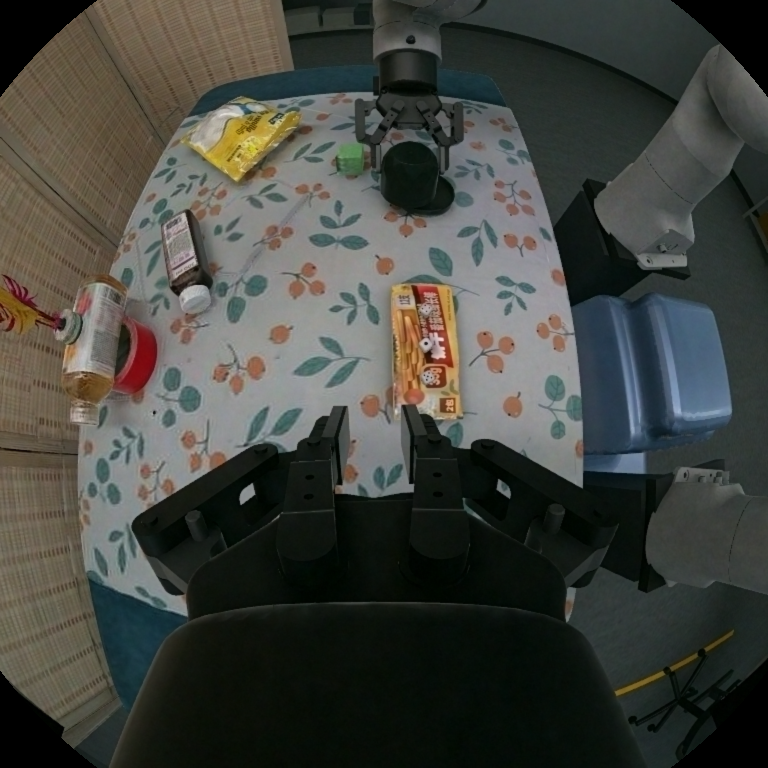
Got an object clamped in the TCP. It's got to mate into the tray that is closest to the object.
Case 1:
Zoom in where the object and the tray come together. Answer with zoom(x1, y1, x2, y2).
zoom(330, 100, 480, 250)
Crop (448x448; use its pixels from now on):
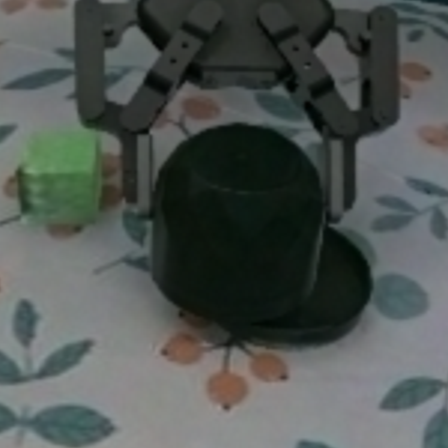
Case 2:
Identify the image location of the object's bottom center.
[233, 262]
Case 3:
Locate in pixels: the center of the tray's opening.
[285, 269]
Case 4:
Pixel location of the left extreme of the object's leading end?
[149, 252]
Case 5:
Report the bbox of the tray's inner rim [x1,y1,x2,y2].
[200, 215, 367, 329]
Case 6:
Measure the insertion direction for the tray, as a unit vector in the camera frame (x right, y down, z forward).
[-0.01, 0.19, 0.98]
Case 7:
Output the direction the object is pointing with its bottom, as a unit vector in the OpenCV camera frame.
[-0.01, 0.16, 0.99]
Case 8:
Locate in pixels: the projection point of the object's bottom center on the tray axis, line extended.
[287, 256]
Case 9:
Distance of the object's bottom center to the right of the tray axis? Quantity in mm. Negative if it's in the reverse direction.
-24.3
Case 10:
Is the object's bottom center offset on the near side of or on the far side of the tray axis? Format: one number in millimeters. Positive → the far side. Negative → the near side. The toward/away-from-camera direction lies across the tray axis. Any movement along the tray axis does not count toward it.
-9.9
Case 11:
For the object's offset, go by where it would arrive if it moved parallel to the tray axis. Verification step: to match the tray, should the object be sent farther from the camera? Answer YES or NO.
YES
